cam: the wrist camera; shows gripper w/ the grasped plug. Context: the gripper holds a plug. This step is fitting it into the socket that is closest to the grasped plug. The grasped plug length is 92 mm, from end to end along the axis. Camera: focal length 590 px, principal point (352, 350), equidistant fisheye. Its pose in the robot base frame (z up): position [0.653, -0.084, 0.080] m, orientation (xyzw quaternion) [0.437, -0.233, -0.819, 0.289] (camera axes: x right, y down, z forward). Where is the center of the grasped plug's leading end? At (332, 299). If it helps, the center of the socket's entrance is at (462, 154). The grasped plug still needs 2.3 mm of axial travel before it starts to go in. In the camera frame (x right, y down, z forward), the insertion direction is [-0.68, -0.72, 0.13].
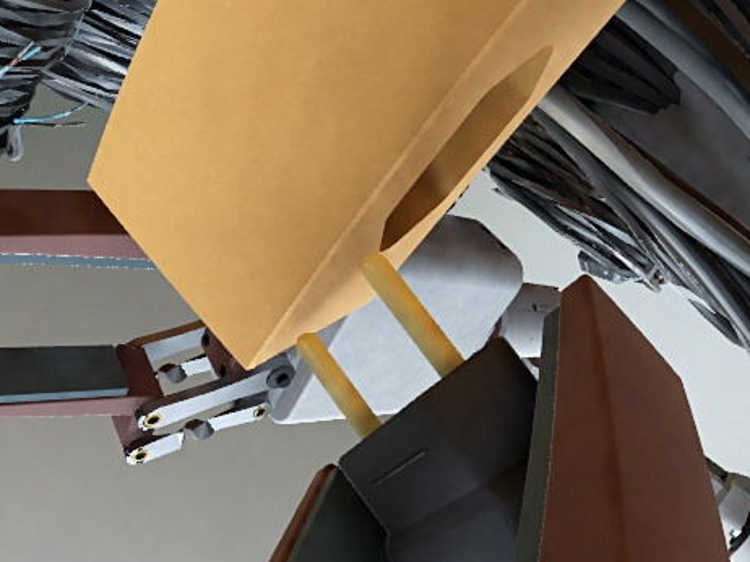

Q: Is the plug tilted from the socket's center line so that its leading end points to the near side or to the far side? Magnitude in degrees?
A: far side, 3.2 degrees
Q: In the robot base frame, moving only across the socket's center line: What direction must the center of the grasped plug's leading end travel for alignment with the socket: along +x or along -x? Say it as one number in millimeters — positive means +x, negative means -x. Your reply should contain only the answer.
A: -13
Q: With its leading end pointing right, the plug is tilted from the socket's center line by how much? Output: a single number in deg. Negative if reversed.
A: 6.0
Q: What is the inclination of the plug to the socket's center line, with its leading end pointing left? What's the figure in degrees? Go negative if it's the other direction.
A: -6.0
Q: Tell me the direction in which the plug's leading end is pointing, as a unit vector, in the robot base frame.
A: [-0.09, 0.99, -0.08]
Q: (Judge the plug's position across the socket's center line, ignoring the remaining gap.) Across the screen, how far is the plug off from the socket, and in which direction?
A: 28 mm to the left
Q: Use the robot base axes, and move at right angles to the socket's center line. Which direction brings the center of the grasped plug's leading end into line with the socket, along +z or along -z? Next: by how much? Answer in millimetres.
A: -z, 25 mm
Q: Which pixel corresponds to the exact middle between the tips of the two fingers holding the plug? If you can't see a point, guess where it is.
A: (477, 437)
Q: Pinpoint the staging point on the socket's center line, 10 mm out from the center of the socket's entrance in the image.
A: (512, 201)
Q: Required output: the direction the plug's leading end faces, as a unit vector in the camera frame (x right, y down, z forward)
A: [-0.59, -0.79, 0.16]
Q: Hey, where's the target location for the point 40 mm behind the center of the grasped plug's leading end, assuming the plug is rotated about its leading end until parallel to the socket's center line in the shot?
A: (527, 507)
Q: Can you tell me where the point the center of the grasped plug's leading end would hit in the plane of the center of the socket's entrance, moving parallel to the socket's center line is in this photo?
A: (321, 287)
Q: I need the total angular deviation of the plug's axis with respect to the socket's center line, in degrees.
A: 6.8 degrees
